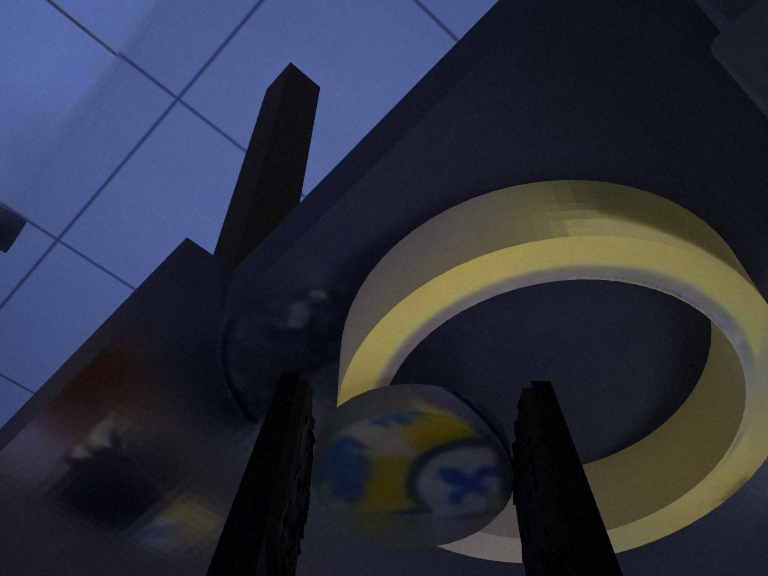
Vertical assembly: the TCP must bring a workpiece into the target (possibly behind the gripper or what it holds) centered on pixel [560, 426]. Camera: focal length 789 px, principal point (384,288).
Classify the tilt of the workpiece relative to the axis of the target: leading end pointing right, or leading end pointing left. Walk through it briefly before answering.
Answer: Leading end at (412,449)
10 mm back along its center line: (412,483)
If it were straight, that would be at (413,483)
The difference has a component of 1.5 px left
At about 4.58 px/mm, that's 1.5 / 4.58 = 0.3 mm
Its back end leans asin(0.3 / 10) = 2° that way, so its leading end points right
Answer: Right
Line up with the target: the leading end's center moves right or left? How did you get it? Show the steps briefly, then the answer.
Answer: Leading end at (412,449), target at (560,426)
Gap along the axis ≈ 2.1 mm
Pushed straight in, it lands at (411,442)
Its miss has a component of 148.9 px left
Scale that way ≈ 4.42 px/mm
Offset = 148.9 / 4.42 = 33.7 mm
Answer: Right
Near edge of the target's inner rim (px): (550,280)
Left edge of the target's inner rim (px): (382,448)
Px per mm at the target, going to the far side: 3.1
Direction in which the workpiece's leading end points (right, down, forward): [0.03, -0.58, 0.81]
